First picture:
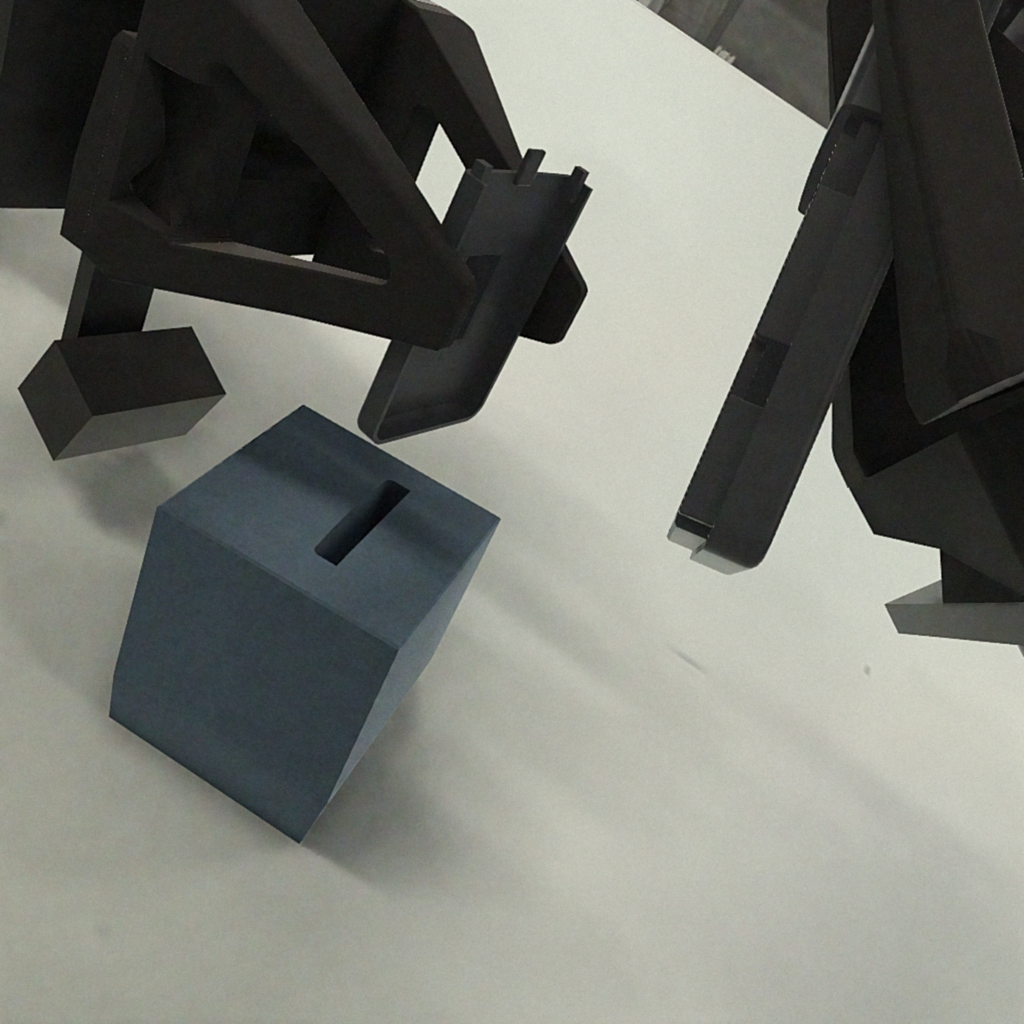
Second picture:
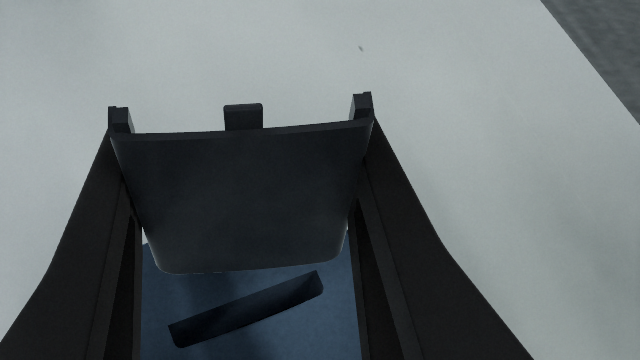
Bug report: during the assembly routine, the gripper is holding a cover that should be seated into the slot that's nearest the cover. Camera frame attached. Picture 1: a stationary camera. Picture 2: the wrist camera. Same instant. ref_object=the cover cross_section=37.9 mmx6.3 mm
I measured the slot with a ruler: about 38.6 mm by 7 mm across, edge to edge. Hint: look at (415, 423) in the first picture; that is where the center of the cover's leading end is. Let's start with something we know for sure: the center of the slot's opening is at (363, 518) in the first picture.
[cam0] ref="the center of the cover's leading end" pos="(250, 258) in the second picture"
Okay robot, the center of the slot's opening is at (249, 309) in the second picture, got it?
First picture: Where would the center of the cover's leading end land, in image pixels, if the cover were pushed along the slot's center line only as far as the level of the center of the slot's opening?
(373, 525)
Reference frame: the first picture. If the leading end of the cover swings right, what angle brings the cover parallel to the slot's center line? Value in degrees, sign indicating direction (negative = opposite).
+3
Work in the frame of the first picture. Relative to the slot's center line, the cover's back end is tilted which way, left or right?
Right
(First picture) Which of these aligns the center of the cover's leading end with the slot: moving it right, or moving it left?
Left
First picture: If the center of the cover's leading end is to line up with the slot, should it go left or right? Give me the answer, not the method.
Left
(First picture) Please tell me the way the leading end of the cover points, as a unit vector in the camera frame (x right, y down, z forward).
[-0.42, 0.75, 0.50]
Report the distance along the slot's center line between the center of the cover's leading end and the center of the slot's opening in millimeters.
29.2 mm
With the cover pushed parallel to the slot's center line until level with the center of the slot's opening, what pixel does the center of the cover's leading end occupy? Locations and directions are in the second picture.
(245, 298)
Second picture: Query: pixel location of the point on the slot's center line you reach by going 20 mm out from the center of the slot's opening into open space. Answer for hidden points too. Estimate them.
(252, 284)
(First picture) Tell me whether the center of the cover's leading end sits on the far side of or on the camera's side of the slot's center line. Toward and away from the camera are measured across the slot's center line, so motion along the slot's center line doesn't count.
Camera's side
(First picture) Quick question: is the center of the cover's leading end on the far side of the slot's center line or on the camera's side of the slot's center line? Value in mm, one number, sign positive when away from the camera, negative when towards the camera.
-0.9
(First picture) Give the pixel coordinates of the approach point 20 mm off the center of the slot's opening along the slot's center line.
(390, 450)
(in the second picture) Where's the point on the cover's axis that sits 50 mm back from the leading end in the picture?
(244, 142)
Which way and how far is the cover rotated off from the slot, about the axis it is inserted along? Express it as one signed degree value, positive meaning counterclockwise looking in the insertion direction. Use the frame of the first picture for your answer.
-17°
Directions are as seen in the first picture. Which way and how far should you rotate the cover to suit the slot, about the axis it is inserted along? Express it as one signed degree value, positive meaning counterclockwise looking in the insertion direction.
+17°
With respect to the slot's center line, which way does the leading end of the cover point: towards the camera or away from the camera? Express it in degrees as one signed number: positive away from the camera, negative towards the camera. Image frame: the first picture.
-2
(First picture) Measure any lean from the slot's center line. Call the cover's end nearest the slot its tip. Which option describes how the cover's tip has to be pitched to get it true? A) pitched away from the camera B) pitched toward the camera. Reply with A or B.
A
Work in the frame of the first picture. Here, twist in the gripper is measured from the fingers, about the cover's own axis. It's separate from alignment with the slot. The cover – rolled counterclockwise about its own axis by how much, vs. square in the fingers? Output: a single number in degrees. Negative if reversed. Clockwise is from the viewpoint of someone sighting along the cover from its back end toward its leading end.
+1
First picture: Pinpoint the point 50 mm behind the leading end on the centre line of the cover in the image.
(514, 215)
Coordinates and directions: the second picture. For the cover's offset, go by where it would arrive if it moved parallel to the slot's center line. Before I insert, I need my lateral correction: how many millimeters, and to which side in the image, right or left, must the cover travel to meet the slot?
1.2 mm, right
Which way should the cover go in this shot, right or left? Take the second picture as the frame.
It should go right.
